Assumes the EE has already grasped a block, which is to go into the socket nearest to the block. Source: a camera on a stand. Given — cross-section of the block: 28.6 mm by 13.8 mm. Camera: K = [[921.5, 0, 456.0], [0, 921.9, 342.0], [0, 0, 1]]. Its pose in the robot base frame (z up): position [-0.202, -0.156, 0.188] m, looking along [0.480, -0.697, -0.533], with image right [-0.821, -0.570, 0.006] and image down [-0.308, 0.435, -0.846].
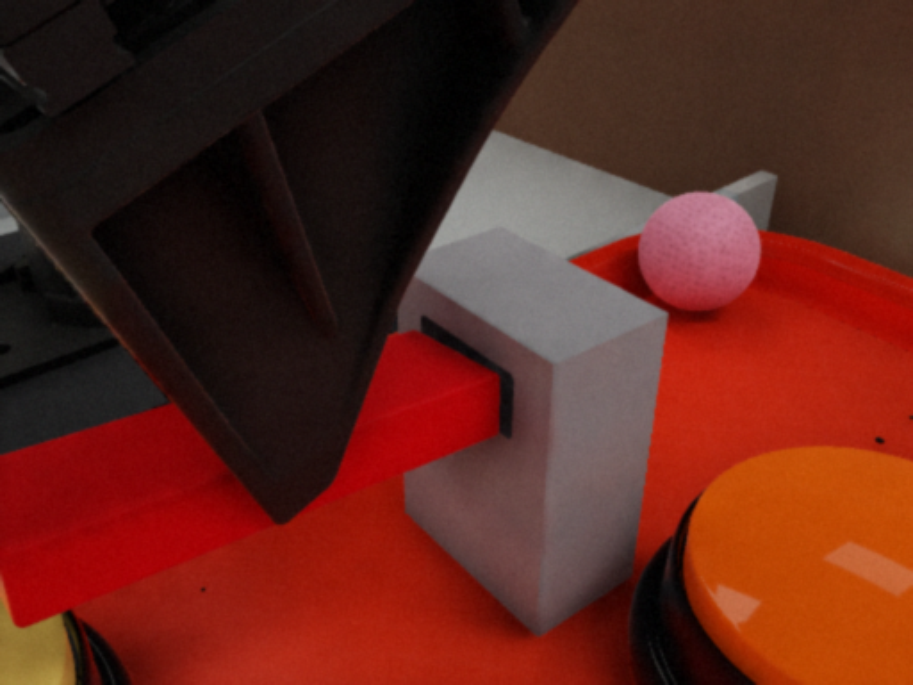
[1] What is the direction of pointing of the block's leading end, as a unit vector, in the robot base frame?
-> [-0.30, -0.95, -0.08]

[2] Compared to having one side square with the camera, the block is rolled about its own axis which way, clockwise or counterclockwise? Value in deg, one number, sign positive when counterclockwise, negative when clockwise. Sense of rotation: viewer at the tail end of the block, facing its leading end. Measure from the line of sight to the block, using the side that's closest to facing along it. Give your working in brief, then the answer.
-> Across its leading end, its midline runs from (456, 348) to (457, 409)
Square to the camera, that would run from (445, 347) to (468, 411)
So it's rolled about 32° clockwise
=> -32

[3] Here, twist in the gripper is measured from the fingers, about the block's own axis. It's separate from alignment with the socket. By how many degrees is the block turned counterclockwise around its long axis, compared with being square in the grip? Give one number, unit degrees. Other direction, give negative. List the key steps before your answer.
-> Across its leading end, its midline runs from (456, 348) to (457, 409)
Square in the fingers, that would run from (459, 350) to (454, 407)
So it's rolled about 7° counterclockwise
=> 7

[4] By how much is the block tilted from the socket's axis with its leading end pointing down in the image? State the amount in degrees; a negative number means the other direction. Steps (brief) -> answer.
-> Leading end at (457, 379)
50 mm back along its center line: (230, 459)
If it were straight, that would be at (232, 476)
The difference has a component of 16.3 px up in the image
At about 5.71 px/mm, that's 16.3 / 5.71 = 2.9 mm
Its tail end leans asin(2.9 / 50) = 3° that way, so its leading end points down in the image
=> 3

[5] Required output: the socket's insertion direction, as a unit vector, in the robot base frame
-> [-0.30, -0.95, 0.00]

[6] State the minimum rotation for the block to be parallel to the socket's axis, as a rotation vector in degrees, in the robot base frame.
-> [-4, 1, 0]

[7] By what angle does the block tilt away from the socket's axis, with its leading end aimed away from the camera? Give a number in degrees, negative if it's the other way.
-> 3

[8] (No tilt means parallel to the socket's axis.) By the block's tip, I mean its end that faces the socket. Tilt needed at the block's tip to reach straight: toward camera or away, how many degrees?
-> Toward, 3°

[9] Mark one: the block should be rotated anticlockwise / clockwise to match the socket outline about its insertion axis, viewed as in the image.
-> clockwise

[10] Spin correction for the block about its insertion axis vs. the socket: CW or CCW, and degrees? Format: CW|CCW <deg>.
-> CW 6

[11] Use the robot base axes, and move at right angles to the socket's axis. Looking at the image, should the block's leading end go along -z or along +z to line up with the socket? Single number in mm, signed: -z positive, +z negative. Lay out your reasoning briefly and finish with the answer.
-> Move down in the image ≈ -0.2 mm, along [-0.63, 0.20, -0.75]
Move farther from the camera ≈ -0.7 mm, along [0.72, -0.23, -0.66]
z: -0.2 × -0.75 + -0.7 × -0.66 = 0.6 mm
=> -0.6

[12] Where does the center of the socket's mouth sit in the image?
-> (464, 375)

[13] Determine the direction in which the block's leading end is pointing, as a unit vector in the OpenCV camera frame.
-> [0.79, -0.26, 0.56]

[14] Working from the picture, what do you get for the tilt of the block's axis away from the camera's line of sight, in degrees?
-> 57°

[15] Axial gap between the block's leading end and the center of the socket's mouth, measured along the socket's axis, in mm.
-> 1.6 mm

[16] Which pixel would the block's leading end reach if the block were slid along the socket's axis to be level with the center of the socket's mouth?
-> (463, 376)
